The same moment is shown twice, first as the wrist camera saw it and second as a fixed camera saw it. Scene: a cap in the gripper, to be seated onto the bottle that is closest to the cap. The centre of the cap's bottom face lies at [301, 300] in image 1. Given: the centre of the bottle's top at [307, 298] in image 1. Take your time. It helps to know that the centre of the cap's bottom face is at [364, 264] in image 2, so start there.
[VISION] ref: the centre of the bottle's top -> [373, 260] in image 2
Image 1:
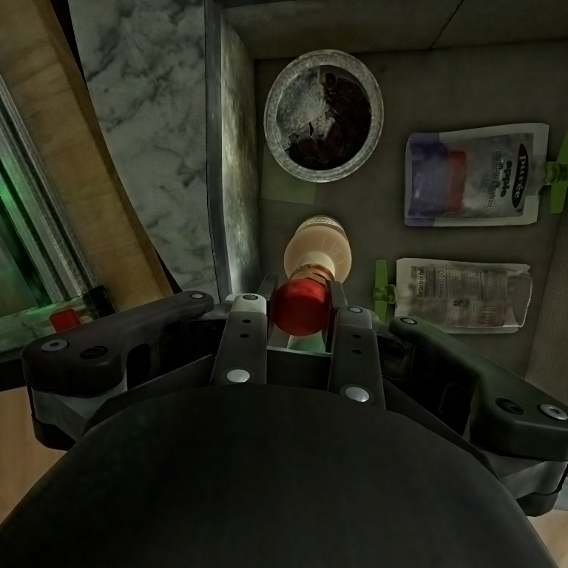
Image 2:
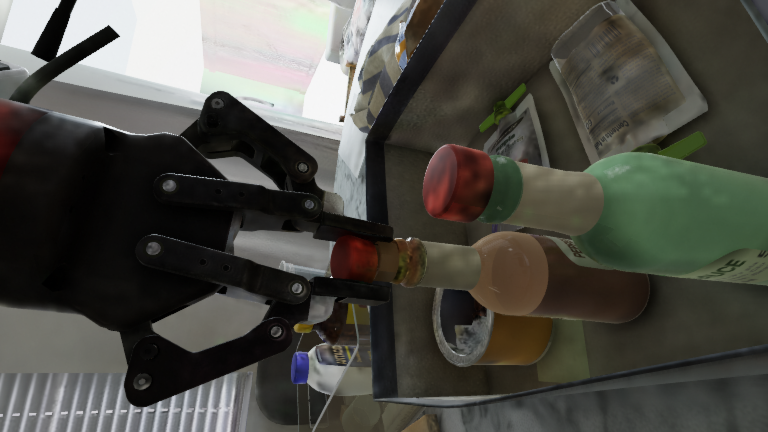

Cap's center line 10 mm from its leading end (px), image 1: [299, 312]
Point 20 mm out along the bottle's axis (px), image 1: [304, 313]
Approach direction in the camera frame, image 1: [0.14, -0.29, 0.95]
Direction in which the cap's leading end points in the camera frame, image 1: [0.13, -0.51, 0.85]
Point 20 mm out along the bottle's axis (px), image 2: [335, 256]
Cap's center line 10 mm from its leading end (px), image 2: [347, 261]
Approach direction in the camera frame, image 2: [0.92, 0.14, 0.36]
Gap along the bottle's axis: 5 mm
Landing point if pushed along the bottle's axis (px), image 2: [373, 265]
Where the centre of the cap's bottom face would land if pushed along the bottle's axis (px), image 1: [302, 296]

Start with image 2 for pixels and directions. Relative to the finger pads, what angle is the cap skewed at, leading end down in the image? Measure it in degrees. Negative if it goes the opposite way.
-2

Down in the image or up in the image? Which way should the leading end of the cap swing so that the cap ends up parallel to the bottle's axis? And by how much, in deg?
5° up

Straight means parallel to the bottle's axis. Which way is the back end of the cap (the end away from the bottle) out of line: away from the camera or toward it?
Toward it

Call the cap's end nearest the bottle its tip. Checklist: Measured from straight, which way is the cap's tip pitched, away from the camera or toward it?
The tip is pitched 13° away from the camera.

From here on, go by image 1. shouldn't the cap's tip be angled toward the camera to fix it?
no

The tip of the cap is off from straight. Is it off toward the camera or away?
toward
